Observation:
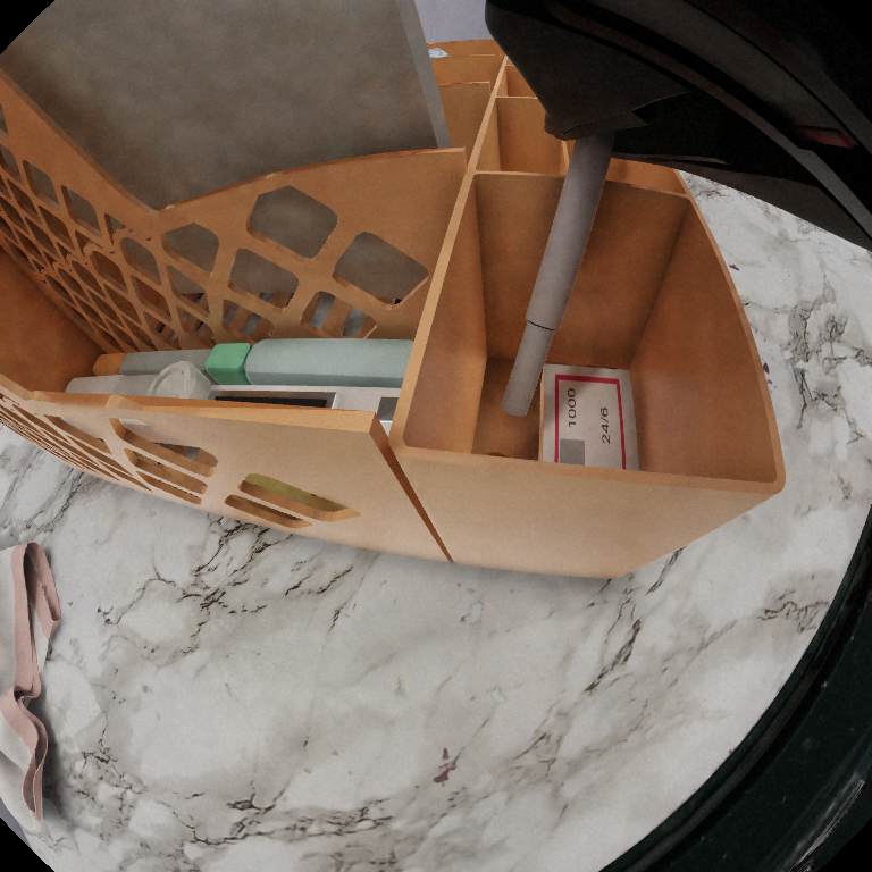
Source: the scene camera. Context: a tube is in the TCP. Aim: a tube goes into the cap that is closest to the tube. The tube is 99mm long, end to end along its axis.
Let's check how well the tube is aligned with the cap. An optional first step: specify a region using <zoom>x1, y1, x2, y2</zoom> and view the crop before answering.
<zoom>380, 260, 620, 500</zoom>
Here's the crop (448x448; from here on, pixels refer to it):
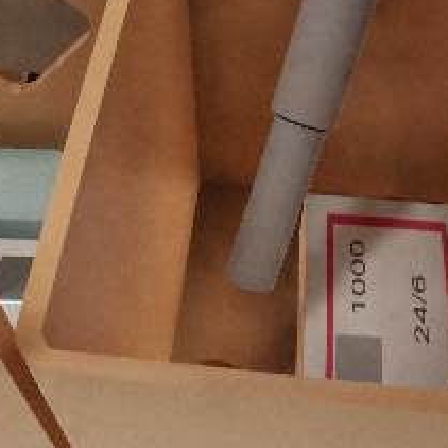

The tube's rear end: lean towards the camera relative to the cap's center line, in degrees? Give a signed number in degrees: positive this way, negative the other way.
8.8
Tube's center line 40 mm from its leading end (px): [333, 23]
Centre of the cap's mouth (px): [228, 372]
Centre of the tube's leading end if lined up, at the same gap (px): [254, 286]

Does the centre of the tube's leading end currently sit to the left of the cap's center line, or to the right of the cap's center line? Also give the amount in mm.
Left, 1.1 mm

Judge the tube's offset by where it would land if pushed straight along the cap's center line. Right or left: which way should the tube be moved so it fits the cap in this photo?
right

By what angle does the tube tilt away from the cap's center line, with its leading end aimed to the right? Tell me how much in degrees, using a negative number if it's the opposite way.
-2.4

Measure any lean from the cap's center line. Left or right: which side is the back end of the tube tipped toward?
Right

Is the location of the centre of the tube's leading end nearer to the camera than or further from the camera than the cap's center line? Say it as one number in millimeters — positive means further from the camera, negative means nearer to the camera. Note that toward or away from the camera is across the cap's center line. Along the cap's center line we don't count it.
3.1

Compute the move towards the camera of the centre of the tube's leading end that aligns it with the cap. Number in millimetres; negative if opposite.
3.1
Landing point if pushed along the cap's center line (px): [223, 363]
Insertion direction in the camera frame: [-0.23, 0.91, 0.35]
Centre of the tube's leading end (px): [249, 279]
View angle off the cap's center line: 68.9 degrees
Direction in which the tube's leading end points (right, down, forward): [-0.22, 0.84, 0.49]
